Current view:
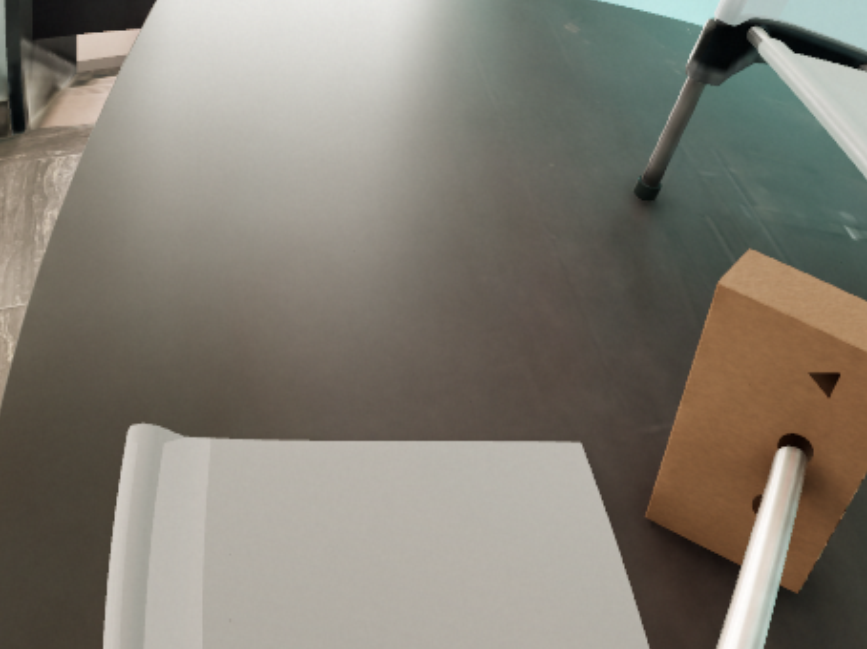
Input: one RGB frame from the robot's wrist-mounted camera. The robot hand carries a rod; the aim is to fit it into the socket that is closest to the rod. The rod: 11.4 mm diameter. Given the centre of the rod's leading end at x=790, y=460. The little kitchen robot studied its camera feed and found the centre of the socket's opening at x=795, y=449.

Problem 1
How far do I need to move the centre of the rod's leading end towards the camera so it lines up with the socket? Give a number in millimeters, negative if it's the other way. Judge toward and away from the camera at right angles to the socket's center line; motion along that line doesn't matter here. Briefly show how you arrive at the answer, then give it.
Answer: Leading end at x=790, y=460, socket at x=795, y=449
Gap along the axis ≈ 1.4 mm
Pushed straight in, it lands at x=792, y=458
Its miss has a component of 9.5 px away from the camera
Scale that way ≈ 2.31 px/mm
Offset = 9.5 / 2.31 = 4.1 mm
=> 4.1
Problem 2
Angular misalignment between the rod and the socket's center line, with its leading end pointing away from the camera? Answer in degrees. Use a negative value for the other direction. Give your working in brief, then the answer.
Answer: Leading end at x=790, y=460
50 mm back along its center line: x=766, y=554
If it were straight, that would be at x=739, y=556
The difference has a component of 12.8 px towards the camera
At about 2.37 px/mm, that's 12.8 / 2.37 = 5.4 mm
Its back end leans asin(5.4 / 50) = 6° that way, so its leading end points away from the camera
=> 6
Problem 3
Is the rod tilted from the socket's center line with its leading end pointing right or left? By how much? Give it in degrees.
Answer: 7 deg left
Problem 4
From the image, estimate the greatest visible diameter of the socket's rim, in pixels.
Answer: 38
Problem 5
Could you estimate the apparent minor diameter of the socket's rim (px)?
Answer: 29
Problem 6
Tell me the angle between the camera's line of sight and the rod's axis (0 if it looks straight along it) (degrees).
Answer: 34
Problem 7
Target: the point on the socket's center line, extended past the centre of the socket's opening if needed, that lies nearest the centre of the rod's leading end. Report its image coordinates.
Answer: x=794, y=451
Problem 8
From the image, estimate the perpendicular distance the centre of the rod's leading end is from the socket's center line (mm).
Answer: 4.1
